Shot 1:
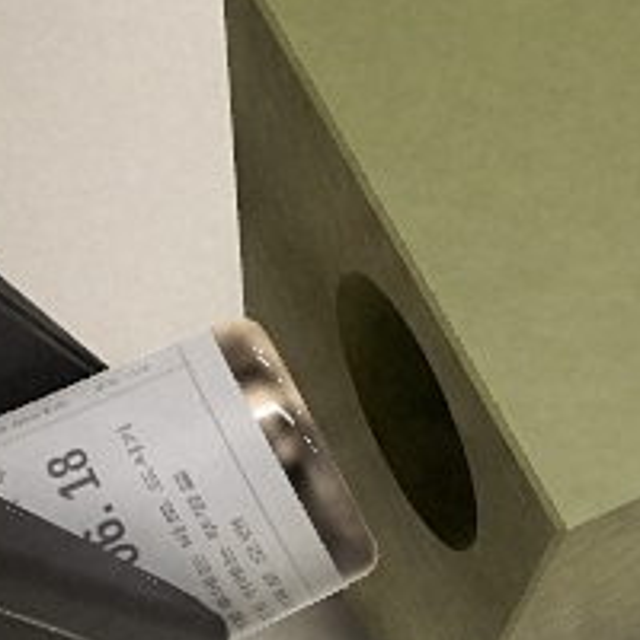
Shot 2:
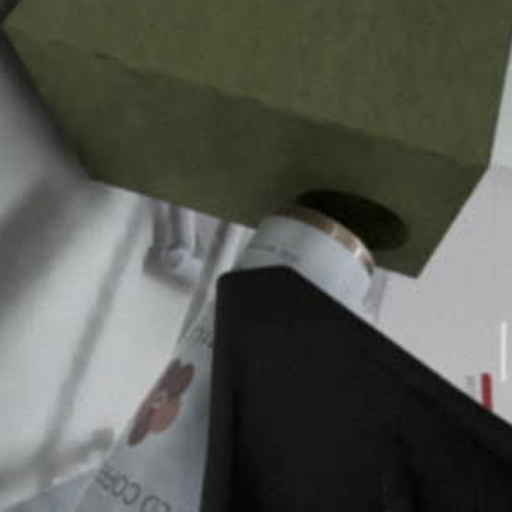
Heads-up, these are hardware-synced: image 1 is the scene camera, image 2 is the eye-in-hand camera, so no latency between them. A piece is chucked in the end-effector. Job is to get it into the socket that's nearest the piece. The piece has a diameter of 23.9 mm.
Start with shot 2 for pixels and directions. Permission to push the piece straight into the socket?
No. Swing the piece's rear end 12° to the right, pivoting on its leading end. Shift the piece 4 mm to the right and 2 mm further from the camera. Then slide it straight in.
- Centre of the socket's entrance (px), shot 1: (404, 416)
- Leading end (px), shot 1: (322, 441)
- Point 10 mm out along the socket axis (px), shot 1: (293, 459)
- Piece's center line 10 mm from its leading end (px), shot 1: (212, 491)
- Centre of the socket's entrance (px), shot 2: (350, 222)
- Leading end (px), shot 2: (323, 239)
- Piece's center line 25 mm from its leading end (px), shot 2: (255, 353)
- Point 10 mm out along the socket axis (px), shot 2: (336, 266)
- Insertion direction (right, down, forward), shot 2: [0.28, -0.83, 0.49]
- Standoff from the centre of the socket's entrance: 6 mm
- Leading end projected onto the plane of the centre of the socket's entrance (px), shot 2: (332, 211)
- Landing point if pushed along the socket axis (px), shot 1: (388, 415)
